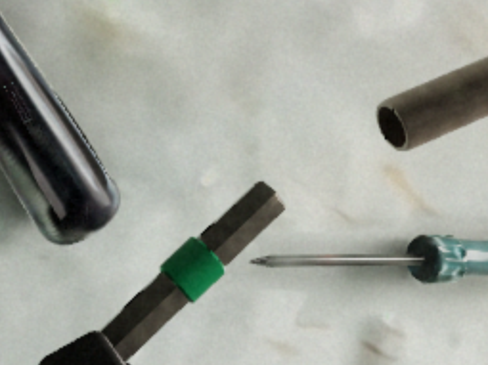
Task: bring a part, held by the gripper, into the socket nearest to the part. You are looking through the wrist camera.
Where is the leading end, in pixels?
(272, 193)
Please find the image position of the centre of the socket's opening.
(391, 127)
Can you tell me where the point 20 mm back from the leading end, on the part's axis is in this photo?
(204, 258)
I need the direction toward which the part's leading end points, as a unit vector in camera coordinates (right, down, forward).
[0.74, -0.66, 0.15]
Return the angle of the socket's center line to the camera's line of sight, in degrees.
63
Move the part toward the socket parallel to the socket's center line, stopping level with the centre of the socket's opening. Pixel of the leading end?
(399, 138)
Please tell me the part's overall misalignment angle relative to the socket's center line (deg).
20
